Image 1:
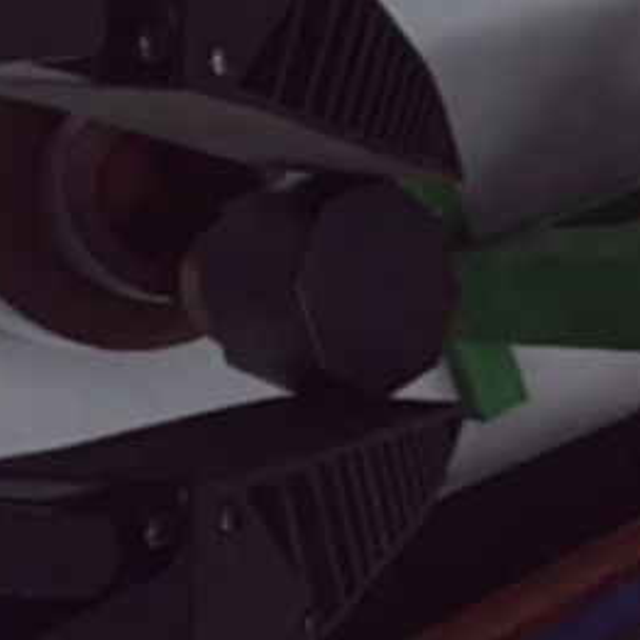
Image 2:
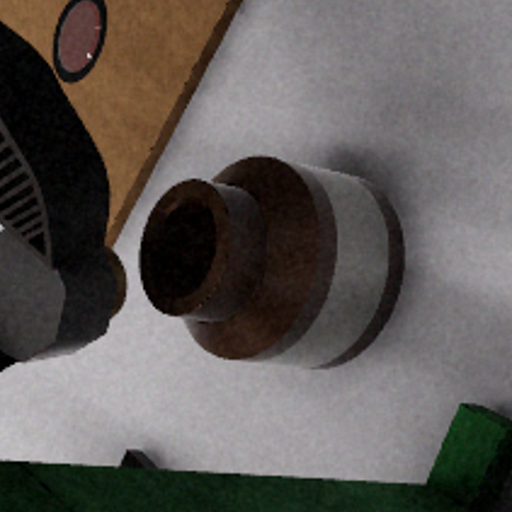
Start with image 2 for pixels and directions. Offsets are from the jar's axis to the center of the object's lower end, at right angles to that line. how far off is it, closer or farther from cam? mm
farther, 8.2 mm
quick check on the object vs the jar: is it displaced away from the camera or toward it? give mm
away from the camera, 8.2 mm
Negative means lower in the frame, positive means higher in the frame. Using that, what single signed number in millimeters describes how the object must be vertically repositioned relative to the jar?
+11.7 mm
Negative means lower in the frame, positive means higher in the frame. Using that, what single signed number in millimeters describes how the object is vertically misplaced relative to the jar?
-11.7 mm
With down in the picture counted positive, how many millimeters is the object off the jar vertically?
11.7 mm
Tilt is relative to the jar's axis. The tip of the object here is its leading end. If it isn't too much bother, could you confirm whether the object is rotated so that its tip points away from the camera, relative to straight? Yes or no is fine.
Yes
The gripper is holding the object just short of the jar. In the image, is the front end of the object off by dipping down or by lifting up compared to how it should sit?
up
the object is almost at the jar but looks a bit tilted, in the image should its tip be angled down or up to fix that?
its tip should be angled down.
